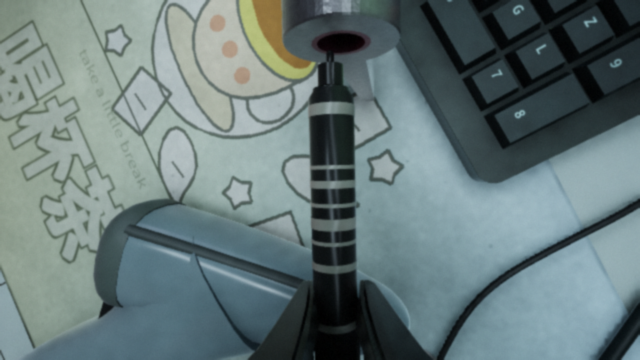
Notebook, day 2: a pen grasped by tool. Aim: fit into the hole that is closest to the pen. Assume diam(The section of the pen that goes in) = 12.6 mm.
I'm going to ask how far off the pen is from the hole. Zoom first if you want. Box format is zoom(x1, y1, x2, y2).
zoom(190, 0, 410, 220)
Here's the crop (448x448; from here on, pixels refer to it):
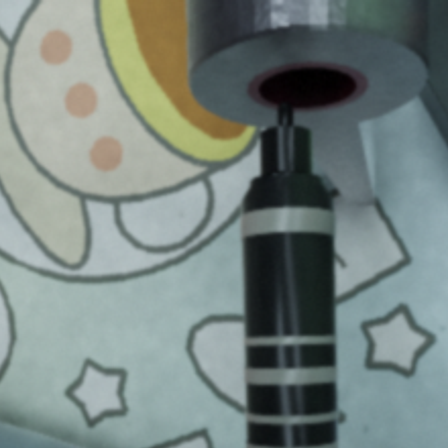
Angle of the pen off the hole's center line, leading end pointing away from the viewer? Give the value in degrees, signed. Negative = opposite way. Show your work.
If it were straight, the pen would be seen about 69° from end-on
It's seen about 70° from end-on
Its tail end leans 70 - 69 = 1° away from the viewer, so its leading end points toward the viewer
Answer: -1
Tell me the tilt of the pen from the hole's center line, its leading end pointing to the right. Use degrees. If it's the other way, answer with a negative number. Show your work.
Leading end at (285, 102)
30 mm back along its center line: (289, 328)
If it were straight, that would be at (289, 328)
The difference has a component of 0.5 px to the right
At about 7.46 px/mm, that's 0.5 / 7.46 = 0.1 mm
Its tail end leans asin(0.1 / 30) = 0° that way
Answer: 0
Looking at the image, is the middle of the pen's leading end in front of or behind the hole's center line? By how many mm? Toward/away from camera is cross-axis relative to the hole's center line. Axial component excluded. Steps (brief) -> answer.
Leading end at (285, 102), hole at (307, 89)
Gap along the axis ≈ 2.8 mm
Pushed straight in, it lands at (284, 80)
Its miss has a component of 9.4 px toward the viewer
Scale that way ≈ 3.1 px/mm
Offset = 9.4 / 3.1 = 3.0 mm
Answer: 3.0 mm in front
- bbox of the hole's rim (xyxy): [259, 67, 356, 107]
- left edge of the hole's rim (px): (258, 91)
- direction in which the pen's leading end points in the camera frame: [-0.02, -1.00, -0.04]
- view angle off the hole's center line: 68 deg
